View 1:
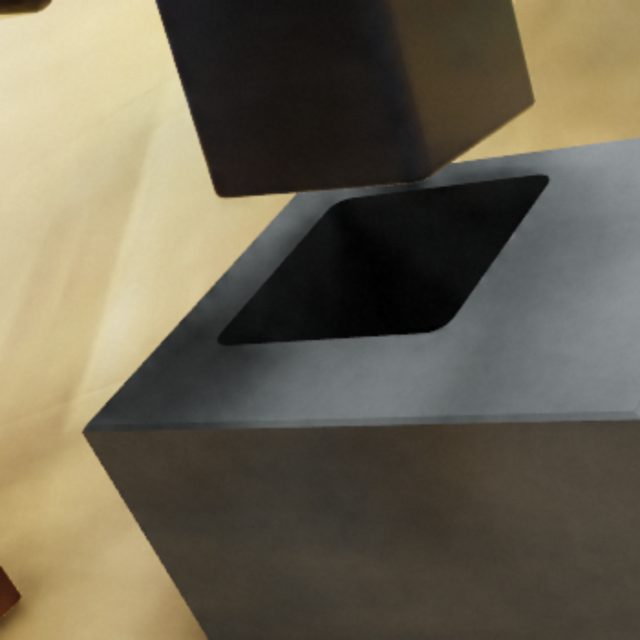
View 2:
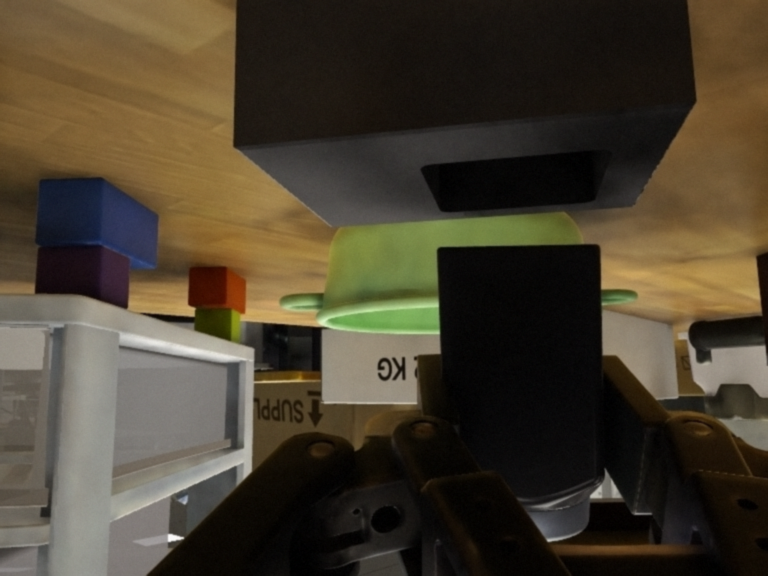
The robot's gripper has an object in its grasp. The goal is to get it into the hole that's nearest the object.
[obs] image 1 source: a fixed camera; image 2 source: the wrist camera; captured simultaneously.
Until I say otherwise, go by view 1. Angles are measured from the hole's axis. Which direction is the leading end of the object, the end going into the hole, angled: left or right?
left
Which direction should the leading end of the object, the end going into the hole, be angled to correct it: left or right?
right
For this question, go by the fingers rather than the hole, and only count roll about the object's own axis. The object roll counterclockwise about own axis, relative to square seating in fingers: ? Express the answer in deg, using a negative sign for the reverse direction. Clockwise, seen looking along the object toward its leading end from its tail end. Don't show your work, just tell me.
+11.4
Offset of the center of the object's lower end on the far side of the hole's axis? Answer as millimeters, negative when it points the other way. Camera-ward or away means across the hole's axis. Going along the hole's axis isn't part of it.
+7
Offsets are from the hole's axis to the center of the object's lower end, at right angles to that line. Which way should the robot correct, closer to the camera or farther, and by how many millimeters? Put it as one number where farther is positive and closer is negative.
-7 mm
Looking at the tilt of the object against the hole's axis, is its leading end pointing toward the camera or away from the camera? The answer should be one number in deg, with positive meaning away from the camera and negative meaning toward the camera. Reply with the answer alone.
-8.1
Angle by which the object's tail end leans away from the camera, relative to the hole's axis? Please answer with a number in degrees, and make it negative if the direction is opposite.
+8.1
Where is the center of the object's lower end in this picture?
(379,151)
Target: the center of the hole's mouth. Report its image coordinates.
(384,258)
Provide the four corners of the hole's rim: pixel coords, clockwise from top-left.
(336,199), (556,172), (443,332), (208,346)
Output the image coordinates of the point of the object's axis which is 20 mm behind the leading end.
(343,11)
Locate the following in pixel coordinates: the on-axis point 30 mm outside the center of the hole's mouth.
(298,69)
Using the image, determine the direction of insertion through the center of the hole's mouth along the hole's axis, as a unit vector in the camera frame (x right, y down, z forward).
[0.36, 0.80, 0.49]
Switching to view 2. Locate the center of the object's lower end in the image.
(517,245)
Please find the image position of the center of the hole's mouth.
(514,185)
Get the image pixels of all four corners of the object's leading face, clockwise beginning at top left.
(435,247), (602,243), (585,244), (451,246)
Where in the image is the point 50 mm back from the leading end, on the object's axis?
(518,447)
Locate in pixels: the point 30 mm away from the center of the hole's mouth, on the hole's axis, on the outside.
(520,313)
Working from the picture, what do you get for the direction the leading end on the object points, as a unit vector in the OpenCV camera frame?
[-0.02, -1.00, -0.06]
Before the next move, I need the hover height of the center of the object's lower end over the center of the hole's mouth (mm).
12 mm
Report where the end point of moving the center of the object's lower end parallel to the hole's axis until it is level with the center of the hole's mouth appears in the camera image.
(514,196)
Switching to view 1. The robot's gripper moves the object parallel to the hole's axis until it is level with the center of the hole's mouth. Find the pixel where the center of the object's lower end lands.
(411,224)
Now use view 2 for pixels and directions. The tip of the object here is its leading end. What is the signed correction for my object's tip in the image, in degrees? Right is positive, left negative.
-2.3°
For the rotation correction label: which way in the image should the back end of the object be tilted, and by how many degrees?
Right, 2.3°
